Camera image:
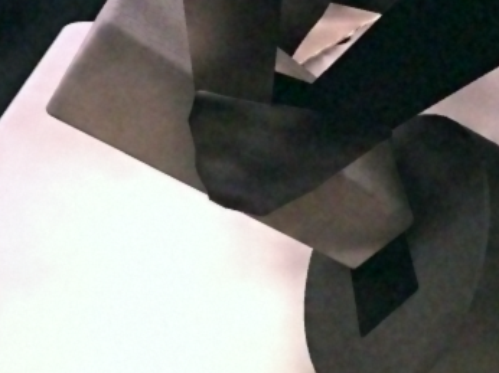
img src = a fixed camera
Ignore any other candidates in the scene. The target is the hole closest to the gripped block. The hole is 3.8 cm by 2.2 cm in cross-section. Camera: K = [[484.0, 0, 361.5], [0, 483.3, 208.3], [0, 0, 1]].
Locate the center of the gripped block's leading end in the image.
[371, 196]

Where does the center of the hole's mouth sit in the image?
[375, 249]

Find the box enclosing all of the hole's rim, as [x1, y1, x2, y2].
[343, 170, 419, 340]

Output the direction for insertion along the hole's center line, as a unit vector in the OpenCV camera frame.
[0.82, 0.32, 0.48]

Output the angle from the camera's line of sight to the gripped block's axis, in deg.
55

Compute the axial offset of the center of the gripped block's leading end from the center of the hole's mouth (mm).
3

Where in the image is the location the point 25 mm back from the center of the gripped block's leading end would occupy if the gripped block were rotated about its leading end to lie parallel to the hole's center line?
[284, 160]

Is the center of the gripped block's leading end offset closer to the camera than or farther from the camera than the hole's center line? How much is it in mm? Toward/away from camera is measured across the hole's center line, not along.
6 mm farther

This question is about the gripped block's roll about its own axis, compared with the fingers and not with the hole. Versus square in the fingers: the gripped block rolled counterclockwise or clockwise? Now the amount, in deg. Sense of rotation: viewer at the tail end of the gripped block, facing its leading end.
2 deg counterclockwise

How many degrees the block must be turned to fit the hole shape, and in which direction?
2° clockwise

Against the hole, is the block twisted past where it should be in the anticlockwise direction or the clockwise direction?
anticlockwise

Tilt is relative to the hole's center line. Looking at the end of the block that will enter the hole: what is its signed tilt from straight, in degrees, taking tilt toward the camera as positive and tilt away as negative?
-7°

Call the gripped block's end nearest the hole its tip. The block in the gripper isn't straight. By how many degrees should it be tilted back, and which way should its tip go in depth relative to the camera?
7°, tip toward the camera

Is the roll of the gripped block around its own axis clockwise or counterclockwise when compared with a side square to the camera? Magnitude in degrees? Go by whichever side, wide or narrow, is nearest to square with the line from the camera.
28 deg clockwise

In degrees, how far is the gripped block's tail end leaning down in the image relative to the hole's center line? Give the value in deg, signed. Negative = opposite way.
-9
